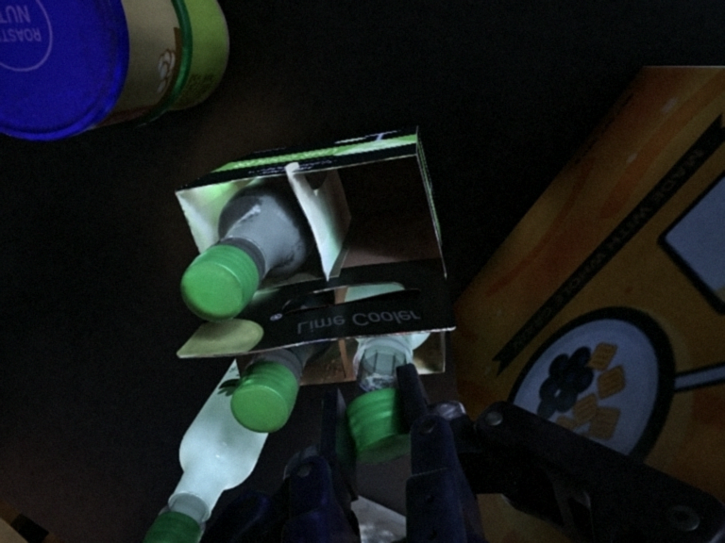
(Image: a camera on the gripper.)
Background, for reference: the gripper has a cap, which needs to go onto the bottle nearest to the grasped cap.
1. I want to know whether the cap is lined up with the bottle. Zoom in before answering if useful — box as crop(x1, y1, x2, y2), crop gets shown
crop(290, 330, 430, 470)
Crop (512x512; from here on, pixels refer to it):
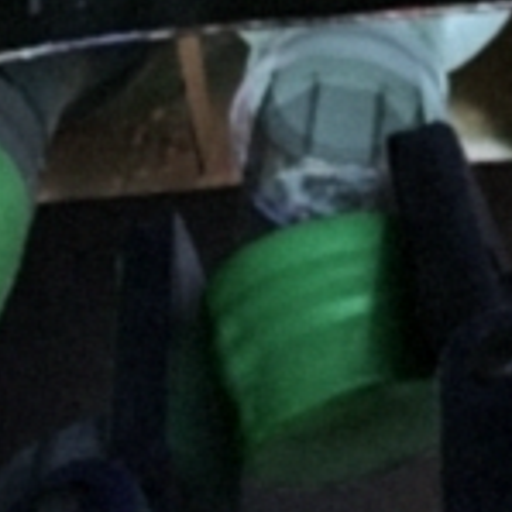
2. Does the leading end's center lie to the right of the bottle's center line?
no
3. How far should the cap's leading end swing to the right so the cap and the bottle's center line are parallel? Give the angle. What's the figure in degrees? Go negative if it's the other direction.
21
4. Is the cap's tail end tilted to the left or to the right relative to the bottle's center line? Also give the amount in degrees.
right, 21 degrees
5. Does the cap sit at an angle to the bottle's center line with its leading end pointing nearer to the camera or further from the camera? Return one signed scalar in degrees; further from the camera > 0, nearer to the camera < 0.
-25
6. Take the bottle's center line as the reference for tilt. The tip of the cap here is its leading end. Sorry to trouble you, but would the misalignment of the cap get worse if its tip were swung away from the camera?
No
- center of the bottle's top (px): (328, 228)
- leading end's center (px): (317, 272)
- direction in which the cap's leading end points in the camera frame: [-0.23, -0.73, 0.64]
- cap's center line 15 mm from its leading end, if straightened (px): (303, 375)
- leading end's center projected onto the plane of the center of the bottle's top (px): (322, 227)
